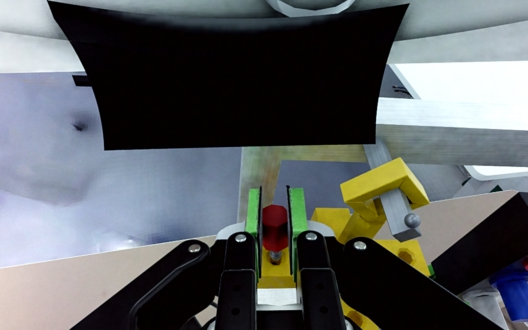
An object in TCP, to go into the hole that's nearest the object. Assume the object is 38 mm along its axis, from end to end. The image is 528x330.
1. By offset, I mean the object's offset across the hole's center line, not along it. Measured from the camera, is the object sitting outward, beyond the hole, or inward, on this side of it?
Inward
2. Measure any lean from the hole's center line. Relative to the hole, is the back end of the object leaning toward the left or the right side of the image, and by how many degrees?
Toward the left side, 12 degrees
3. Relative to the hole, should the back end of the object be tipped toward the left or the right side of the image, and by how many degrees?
Toward the right side, 12 degrees
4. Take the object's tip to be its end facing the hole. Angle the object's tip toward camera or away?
away
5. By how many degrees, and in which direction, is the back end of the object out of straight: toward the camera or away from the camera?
10°, away from the camera
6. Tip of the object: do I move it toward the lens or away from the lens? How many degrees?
Away from the lens, 10°
